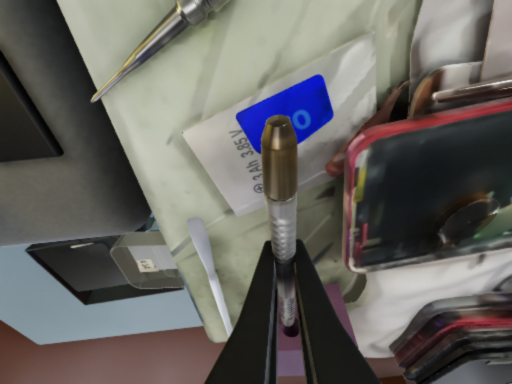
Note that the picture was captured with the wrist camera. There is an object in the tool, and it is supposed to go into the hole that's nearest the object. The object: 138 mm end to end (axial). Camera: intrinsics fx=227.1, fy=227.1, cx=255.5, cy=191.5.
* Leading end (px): (288, 321)
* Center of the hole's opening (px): (291, 326)
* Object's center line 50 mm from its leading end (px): (286, 293)
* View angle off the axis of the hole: 23°
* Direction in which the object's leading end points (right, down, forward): [0.12, 0.67, 0.73]
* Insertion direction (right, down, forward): [0.13, 0.80, 0.58]
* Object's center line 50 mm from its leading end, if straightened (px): (283, 273)
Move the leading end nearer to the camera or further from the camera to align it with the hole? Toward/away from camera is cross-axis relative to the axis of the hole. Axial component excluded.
Nearer
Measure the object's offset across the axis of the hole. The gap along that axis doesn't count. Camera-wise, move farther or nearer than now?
Nearer
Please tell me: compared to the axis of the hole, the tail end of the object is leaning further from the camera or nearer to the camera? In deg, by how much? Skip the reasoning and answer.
Nearer, 11°
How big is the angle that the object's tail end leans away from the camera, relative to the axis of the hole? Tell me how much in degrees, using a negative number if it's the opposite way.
-11
